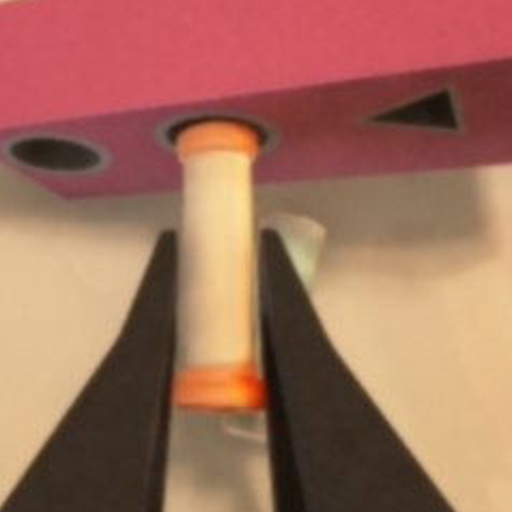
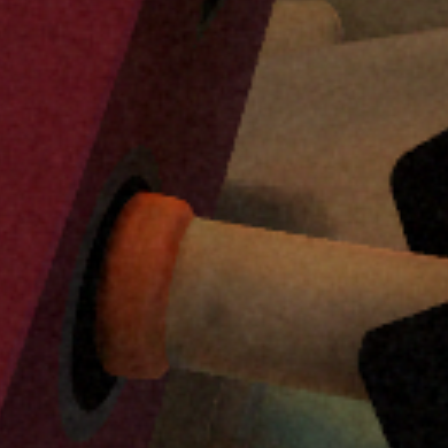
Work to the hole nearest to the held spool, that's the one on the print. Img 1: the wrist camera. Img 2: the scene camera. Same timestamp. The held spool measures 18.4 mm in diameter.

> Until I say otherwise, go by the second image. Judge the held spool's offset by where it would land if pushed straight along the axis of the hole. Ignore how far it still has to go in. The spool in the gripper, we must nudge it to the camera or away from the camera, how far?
Away from the camera, 2 mm.
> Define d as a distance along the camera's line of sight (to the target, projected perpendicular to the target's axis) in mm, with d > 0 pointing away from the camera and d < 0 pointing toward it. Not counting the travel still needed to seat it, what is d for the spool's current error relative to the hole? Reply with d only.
-2
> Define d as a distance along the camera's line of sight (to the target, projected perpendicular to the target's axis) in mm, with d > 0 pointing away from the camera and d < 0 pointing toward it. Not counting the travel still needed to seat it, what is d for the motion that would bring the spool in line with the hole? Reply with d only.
2
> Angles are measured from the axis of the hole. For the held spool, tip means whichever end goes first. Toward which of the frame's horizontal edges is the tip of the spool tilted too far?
Toward the bottom edge
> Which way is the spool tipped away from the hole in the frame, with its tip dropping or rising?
dropping
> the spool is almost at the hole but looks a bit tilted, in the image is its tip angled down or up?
its tip is angled down.
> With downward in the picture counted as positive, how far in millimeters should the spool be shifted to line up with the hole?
+1 mm
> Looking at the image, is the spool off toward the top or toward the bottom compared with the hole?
It's off toward the top of the image.
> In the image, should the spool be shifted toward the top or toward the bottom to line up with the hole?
Toward the bottom
